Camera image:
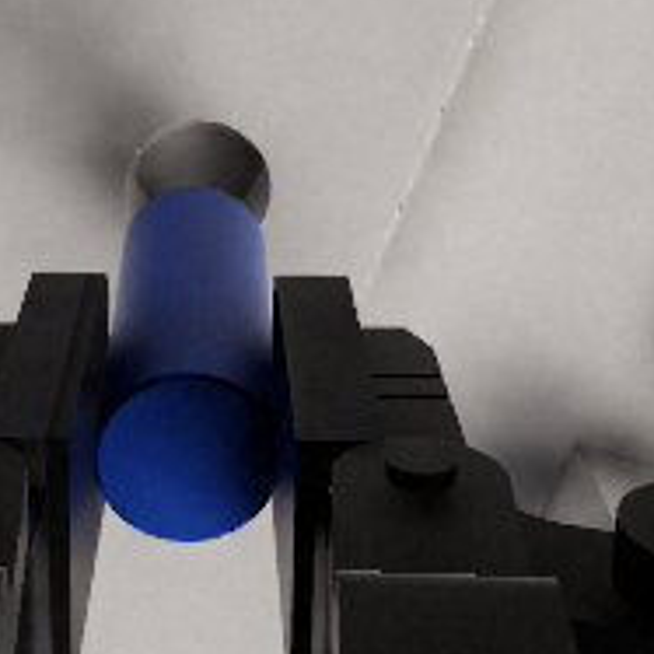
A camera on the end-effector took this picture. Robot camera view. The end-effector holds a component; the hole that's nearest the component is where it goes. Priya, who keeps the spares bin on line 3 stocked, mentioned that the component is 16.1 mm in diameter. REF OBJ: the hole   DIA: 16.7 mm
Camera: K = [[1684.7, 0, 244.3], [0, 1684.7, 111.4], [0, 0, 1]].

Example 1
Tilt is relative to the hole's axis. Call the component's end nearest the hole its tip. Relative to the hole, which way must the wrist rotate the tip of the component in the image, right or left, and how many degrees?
Left, 2 degrees
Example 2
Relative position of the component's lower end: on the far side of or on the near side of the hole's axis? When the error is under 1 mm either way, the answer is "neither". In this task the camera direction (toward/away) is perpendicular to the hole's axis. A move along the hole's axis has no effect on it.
far side
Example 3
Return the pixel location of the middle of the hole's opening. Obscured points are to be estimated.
[198, 189]
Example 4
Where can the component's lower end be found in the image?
[194, 252]
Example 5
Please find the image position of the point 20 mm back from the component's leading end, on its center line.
[192, 323]
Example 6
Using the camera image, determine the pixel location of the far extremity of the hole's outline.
[202, 256]
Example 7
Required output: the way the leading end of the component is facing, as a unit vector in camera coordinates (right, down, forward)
[-0.02, -0.28, 0.96]
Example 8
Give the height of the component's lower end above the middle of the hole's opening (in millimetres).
10.4 mm
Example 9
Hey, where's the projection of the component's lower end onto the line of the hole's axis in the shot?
[200, 219]
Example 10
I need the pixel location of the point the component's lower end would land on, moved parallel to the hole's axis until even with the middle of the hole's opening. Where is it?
[192, 220]
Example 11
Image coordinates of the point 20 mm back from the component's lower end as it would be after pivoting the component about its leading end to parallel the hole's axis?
[198, 323]
